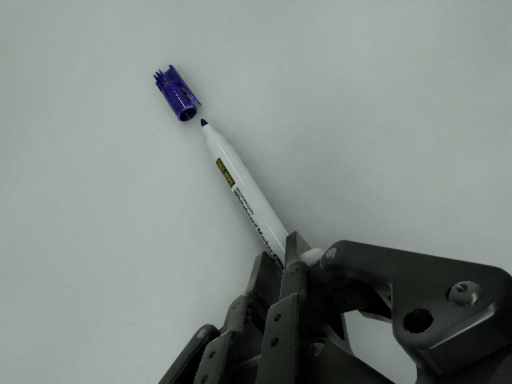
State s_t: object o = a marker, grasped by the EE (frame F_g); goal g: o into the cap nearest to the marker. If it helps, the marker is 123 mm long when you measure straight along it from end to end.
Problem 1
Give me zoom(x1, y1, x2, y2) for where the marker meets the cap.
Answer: zoom(150, 70, 250, 170)
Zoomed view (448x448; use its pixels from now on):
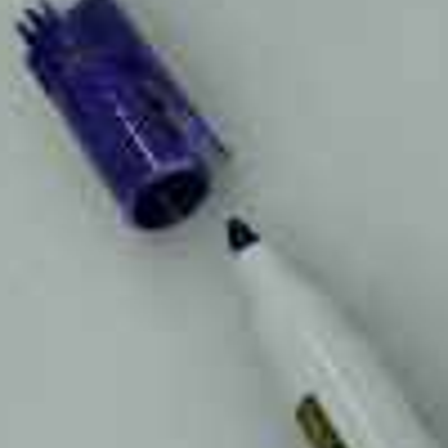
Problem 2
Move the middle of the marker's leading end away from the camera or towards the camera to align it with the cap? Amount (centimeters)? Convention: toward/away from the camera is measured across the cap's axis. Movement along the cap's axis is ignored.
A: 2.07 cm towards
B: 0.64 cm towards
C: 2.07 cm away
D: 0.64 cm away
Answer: D
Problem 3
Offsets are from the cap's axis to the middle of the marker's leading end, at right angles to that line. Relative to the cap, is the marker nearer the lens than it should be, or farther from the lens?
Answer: Nearer
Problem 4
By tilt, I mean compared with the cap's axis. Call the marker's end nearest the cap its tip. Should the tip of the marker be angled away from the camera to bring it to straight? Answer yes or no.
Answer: no
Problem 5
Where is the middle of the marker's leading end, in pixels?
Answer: (230, 220)
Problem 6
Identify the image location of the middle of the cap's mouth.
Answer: (169, 199)
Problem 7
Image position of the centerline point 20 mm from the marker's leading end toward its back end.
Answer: (294, 321)
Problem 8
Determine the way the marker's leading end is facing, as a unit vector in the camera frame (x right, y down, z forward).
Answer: [-0.52, -0.81, 0.26]
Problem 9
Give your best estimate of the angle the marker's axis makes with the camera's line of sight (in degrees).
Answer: 56.7
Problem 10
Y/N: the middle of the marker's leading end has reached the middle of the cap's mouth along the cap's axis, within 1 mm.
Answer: No
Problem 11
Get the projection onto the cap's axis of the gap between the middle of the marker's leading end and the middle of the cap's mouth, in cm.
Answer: 1.25
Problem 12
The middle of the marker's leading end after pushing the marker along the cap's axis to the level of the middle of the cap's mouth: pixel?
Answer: (189, 159)
